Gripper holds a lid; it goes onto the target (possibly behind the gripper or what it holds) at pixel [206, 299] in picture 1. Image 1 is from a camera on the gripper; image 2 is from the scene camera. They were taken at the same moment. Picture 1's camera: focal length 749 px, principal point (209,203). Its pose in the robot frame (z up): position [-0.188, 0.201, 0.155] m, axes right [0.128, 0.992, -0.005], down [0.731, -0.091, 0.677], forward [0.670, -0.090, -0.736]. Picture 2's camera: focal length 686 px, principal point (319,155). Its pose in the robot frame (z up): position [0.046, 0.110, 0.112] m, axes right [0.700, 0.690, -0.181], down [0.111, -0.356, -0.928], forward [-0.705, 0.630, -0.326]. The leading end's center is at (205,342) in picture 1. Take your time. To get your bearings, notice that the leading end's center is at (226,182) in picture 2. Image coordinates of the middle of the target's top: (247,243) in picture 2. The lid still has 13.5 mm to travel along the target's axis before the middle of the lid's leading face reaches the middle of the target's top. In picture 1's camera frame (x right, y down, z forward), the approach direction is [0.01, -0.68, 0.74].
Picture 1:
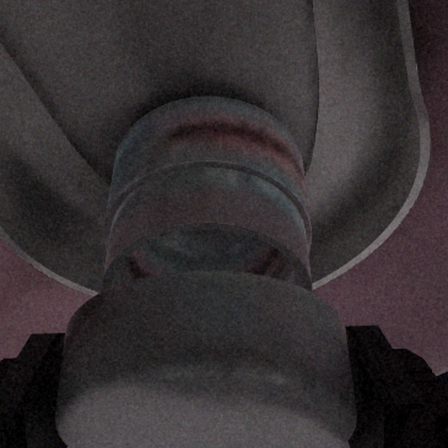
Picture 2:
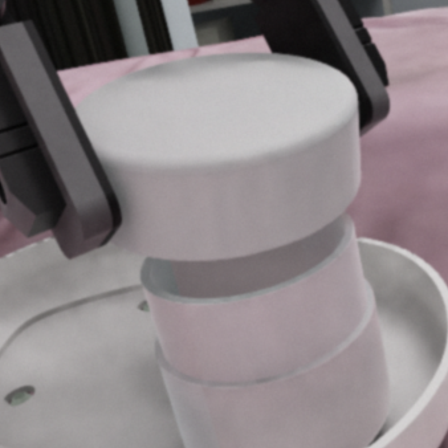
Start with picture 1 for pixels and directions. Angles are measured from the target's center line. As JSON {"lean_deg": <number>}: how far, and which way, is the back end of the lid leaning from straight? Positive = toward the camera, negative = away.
{"lean_deg": -10}

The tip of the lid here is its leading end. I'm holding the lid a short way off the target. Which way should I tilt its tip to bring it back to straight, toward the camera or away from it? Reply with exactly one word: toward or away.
away

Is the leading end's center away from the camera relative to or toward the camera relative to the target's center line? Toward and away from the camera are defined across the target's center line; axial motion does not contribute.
Toward

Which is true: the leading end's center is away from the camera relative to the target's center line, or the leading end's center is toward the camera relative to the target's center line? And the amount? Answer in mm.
Toward, 2.5 mm

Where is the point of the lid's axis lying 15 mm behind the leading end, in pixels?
(206,415)

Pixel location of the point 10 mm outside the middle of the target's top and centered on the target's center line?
(206,336)

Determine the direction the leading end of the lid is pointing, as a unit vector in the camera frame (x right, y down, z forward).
[-0.01, -0.80, 0.60]

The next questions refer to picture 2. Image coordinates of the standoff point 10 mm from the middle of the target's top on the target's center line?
(236,200)

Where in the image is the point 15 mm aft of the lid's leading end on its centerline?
(216,115)

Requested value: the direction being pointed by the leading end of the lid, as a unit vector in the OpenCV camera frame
[0.06, 0.89, 0.45]

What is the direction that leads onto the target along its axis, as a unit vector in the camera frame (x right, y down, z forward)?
[0.18, 0.93, 0.33]

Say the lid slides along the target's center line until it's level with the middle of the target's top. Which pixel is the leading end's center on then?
(240,240)

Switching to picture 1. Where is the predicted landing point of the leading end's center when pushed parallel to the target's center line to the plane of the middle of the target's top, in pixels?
(206,291)

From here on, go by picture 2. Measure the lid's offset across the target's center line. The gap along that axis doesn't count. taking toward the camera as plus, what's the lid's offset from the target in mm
-2.2 mm

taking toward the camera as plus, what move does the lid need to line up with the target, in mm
+2.2 mm

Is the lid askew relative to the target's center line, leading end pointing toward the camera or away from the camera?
Away

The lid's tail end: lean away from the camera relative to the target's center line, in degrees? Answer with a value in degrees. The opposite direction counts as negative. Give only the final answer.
-9
